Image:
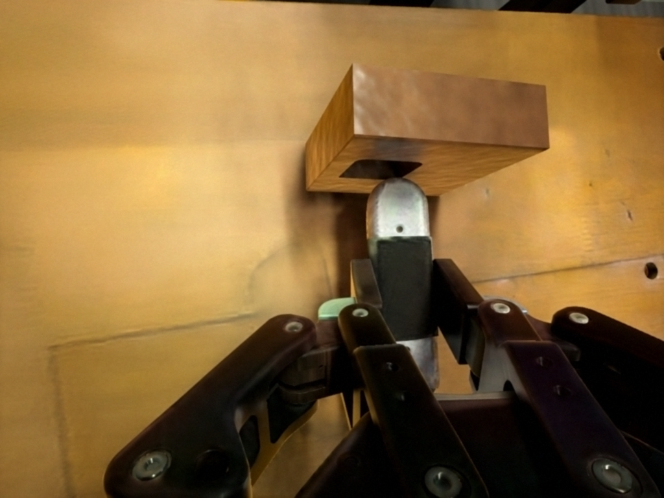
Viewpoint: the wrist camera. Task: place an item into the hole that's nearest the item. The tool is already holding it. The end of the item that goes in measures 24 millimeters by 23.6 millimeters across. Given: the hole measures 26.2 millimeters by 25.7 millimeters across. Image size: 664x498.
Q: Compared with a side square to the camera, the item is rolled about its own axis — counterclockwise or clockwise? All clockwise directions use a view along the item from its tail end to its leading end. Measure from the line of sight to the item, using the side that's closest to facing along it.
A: clockwise
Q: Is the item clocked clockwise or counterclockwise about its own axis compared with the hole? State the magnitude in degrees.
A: 18° counterclockwise
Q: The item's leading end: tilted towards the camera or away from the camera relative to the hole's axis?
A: away
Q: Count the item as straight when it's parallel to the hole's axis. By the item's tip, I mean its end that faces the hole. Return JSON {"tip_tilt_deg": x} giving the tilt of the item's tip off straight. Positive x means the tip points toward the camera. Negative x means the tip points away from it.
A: {"tip_tilt_deg": -5}
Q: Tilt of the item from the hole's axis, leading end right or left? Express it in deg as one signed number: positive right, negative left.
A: -1
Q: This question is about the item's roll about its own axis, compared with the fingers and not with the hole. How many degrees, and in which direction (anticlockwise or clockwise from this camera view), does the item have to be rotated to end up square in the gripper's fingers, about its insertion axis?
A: 5°, clockwise
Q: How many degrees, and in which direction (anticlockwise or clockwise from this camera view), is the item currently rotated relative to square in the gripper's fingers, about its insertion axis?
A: 5°, anticlockwise
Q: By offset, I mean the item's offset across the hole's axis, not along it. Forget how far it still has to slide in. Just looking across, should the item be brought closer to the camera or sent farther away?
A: closer
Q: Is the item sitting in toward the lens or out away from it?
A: out
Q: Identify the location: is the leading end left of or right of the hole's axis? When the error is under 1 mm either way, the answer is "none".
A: right
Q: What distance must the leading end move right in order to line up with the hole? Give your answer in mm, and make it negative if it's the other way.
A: -5.5
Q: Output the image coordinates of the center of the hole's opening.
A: (379, 170)
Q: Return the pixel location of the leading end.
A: (394, 185)
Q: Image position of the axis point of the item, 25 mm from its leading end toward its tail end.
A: (397, 244)
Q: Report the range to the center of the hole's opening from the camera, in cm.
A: 16.5 cm
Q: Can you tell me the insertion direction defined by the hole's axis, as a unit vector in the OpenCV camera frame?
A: [-0.02, -1.00, 0.09]
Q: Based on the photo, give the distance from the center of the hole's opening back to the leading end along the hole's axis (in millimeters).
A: 2.1
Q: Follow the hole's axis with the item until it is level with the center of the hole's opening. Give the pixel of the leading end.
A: (393, 180)
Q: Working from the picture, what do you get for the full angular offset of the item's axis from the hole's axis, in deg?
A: 5
